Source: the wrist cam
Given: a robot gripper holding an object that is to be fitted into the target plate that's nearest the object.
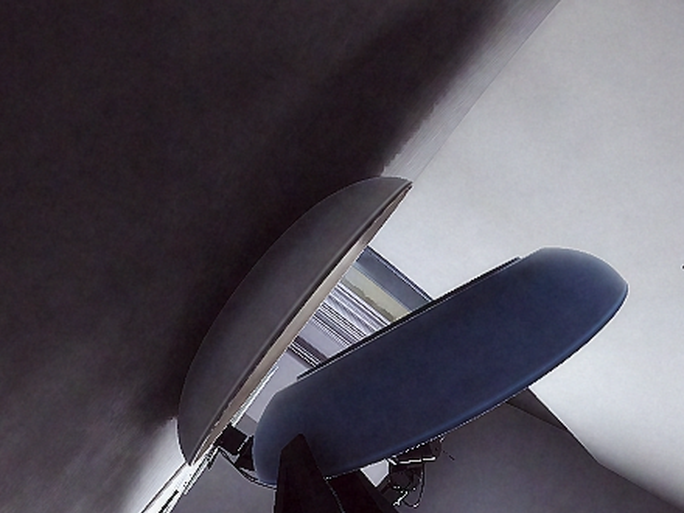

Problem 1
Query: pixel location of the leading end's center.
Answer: (406, 316)
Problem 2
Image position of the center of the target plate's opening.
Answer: (300, 322)
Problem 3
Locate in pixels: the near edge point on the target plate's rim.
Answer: (274, 338)
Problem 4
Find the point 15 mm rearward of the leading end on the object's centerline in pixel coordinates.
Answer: (421, 343)
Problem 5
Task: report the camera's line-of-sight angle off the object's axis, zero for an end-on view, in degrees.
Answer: 89.5 deg
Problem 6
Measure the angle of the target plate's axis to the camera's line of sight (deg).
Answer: 88.0 deg
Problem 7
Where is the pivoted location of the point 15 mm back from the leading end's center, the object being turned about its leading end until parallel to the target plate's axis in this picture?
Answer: (429, 335)
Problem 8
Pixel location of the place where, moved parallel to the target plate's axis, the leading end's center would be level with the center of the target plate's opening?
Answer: (342, 264)
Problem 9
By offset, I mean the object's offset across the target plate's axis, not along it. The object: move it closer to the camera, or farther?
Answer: Farther
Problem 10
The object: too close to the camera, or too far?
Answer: Too close
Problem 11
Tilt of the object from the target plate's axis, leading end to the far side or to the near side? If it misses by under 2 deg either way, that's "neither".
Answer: far side
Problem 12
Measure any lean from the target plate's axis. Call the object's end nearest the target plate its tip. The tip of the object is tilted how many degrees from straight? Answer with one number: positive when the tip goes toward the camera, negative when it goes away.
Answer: -8.6°
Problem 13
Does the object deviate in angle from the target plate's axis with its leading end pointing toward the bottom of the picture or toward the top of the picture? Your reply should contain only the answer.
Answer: up
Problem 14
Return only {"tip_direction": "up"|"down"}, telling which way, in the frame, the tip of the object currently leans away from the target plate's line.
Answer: {"tip_direction": "up"}
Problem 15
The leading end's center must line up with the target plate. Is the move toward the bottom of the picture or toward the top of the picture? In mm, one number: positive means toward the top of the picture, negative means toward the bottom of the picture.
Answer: -37.7
